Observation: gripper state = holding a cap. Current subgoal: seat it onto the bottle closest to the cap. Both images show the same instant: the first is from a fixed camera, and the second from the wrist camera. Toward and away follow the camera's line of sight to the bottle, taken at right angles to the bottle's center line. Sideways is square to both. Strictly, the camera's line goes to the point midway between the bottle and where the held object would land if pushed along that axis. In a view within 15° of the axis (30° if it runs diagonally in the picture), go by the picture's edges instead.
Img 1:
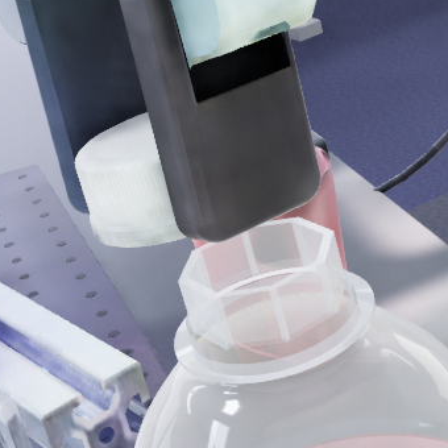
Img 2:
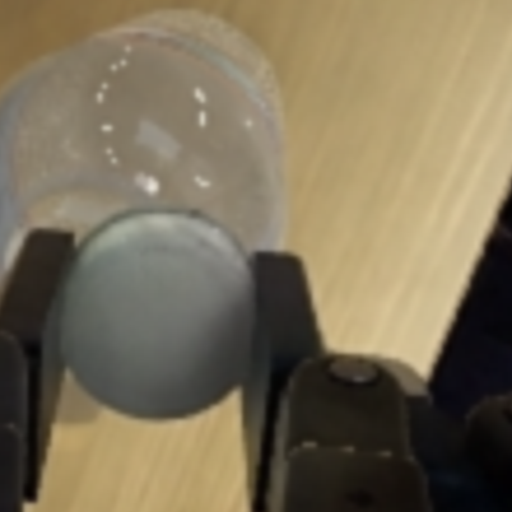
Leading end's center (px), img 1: (187, 204)
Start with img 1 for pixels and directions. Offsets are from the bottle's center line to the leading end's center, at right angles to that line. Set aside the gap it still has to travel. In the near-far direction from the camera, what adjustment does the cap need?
Move it nearer the camera.
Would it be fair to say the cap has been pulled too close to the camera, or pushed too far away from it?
pushed
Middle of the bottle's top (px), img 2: (76, 284)
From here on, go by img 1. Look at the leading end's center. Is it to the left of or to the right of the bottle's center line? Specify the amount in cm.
0.77 cm left
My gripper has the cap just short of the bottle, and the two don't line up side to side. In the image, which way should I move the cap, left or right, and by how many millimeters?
Right, 7.7 mm
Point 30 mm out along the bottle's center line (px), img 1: (204, 67)
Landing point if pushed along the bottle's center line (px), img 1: (198, 240)
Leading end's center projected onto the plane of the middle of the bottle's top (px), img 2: (164, 288)
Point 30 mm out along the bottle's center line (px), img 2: (33, 354)
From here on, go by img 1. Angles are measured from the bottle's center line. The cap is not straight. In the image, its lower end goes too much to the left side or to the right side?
right
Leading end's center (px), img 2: (160, 300)
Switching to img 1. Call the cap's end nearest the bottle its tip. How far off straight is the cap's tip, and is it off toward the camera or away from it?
5°, toward the camera
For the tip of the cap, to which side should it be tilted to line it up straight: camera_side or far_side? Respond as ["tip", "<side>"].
["tip", "far_side"]
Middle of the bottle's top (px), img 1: (256, 255)
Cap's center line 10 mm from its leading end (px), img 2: (159, 324)
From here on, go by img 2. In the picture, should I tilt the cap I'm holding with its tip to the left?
No
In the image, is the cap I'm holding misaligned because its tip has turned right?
No
